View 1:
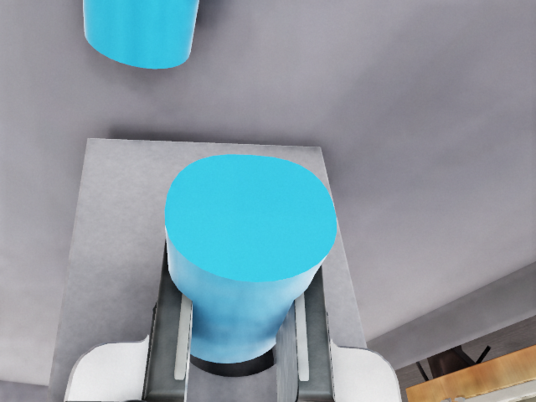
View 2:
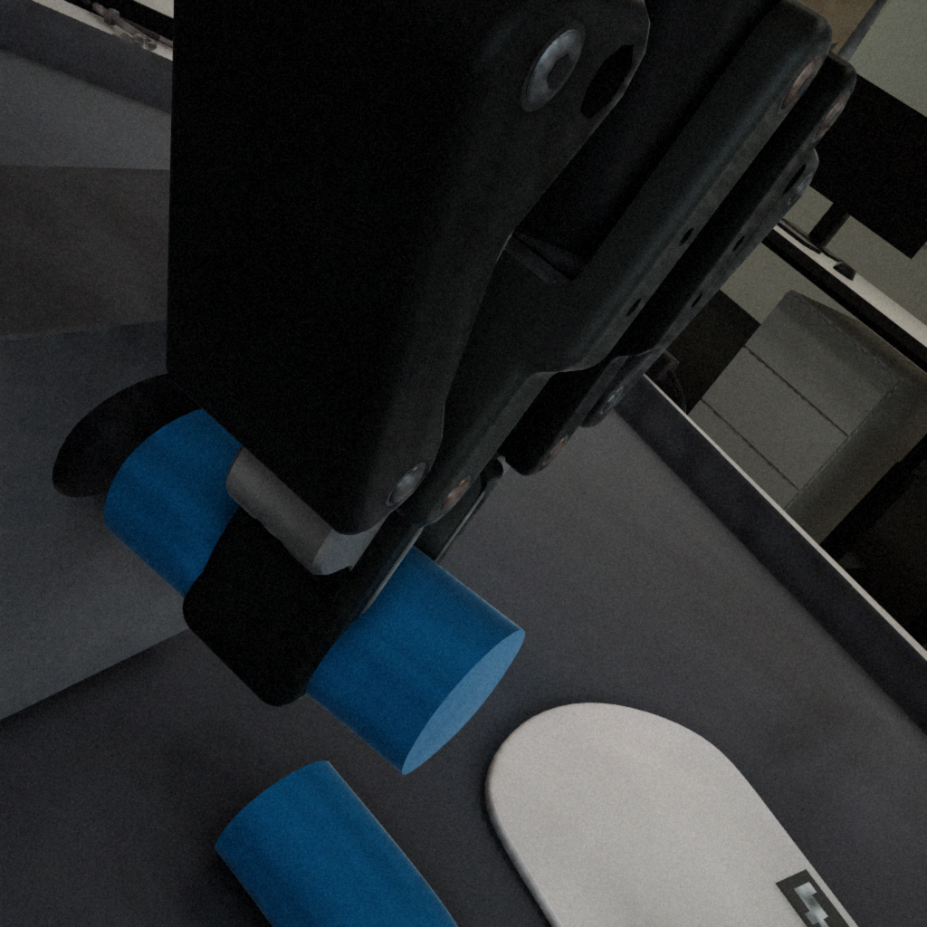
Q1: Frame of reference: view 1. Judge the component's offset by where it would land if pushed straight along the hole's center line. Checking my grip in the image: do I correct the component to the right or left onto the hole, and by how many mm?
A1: Right, 3.0 mm
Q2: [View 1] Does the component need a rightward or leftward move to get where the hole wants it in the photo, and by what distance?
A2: Rightward, 3.0 mm
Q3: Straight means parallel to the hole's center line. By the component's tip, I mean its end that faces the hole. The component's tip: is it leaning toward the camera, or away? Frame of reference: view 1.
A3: away
